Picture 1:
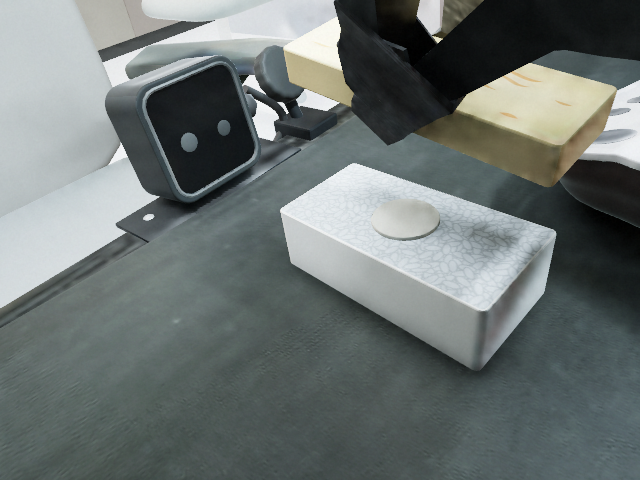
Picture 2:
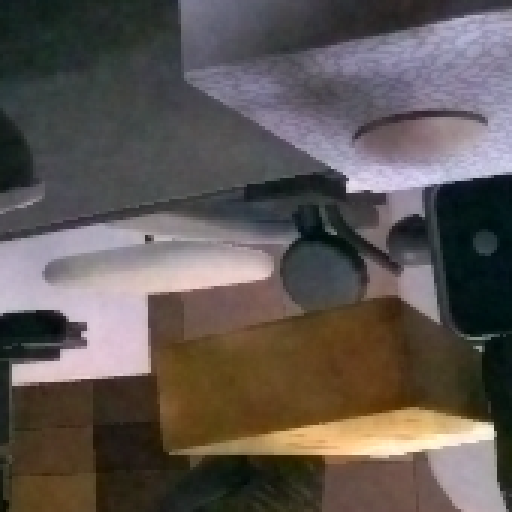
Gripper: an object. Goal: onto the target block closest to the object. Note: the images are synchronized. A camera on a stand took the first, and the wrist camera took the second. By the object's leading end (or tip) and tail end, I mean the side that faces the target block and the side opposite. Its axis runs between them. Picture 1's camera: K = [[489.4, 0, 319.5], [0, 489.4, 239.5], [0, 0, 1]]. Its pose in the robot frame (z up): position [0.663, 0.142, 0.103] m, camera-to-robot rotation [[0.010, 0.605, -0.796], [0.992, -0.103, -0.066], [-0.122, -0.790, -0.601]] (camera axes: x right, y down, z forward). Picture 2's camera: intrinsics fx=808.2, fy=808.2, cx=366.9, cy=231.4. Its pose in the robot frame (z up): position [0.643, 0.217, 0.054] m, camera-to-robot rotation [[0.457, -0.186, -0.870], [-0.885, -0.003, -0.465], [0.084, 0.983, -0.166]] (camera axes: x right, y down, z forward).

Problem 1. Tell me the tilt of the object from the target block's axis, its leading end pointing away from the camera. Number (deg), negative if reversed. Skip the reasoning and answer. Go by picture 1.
9
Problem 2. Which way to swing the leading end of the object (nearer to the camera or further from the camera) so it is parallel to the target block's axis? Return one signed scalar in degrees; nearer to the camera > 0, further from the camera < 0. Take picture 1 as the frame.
9
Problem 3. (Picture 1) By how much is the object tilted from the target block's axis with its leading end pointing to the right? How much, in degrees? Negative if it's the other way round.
-2
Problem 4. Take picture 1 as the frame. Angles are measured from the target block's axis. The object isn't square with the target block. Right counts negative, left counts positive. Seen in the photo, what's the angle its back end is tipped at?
-2°
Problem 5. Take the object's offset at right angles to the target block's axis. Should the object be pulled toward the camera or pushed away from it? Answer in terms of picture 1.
pulled
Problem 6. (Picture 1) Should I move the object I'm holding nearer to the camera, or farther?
I should move it nearer.
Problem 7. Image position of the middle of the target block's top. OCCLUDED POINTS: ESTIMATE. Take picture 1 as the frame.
(405, 216)
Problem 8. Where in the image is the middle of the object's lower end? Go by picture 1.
(427, 104)
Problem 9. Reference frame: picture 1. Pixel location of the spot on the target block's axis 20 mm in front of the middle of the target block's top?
(403, 152)
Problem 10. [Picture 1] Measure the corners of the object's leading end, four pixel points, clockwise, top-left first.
(287, 84), (348, 47), (605, 130), (549, 192)
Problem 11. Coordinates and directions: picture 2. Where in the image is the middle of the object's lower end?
(383, 360)
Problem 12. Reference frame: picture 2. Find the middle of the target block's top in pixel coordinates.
(421, 139)
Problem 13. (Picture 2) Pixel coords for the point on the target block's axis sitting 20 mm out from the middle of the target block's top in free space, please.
(435, 280)
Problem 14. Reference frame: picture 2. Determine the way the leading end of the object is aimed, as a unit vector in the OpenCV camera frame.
[-0.15, -0.94, 0.31]
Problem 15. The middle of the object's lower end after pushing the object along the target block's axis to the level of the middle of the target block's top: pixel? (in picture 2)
(364, 145)
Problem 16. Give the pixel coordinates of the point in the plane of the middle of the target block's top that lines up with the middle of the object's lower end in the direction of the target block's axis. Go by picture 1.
(426, 205)
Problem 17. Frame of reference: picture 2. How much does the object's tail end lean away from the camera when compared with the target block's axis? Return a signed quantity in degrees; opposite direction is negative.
-8
